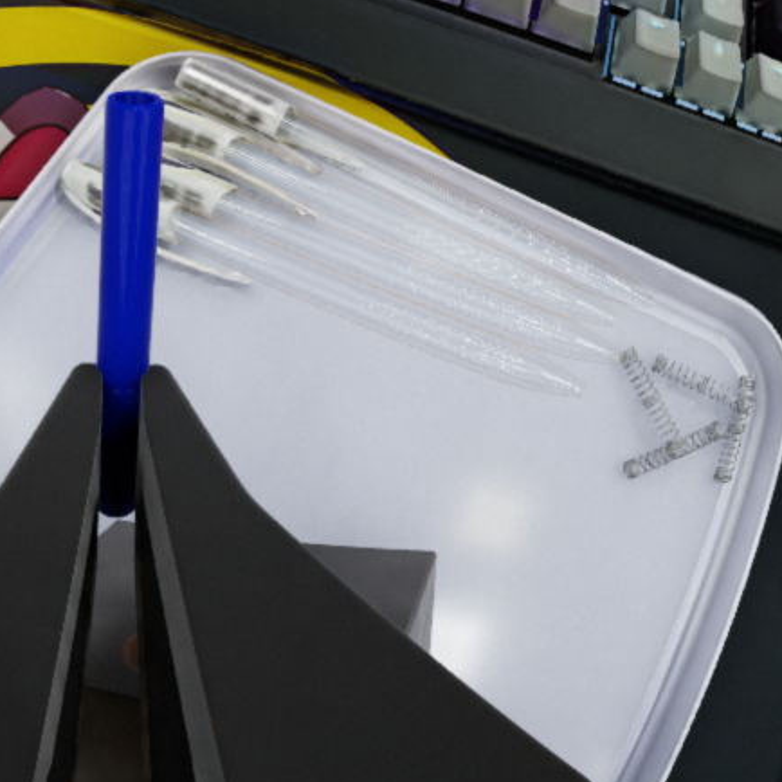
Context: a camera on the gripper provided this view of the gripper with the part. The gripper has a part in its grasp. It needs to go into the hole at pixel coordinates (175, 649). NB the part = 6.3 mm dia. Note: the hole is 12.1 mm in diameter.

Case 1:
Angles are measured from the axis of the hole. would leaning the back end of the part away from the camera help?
yes
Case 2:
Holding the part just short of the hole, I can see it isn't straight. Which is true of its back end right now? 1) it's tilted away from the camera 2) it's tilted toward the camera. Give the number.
2
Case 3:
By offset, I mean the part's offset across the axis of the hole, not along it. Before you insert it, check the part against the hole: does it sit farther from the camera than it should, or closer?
Farther
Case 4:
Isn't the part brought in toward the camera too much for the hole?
No
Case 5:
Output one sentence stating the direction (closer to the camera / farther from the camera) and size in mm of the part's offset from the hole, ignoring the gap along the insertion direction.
The part is 7.1 mm farther from the camera.
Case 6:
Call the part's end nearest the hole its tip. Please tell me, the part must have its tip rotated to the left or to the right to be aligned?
To the right.
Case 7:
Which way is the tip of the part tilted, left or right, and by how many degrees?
Left, 5 degrees
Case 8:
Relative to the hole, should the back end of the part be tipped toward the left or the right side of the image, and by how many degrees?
Toward the left side, 5 degrees
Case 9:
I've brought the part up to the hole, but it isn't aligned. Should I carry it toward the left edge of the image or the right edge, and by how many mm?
The right edge, 6.5 mm
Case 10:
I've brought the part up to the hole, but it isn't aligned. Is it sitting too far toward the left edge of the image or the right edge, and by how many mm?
The left edge, 6.5 mm
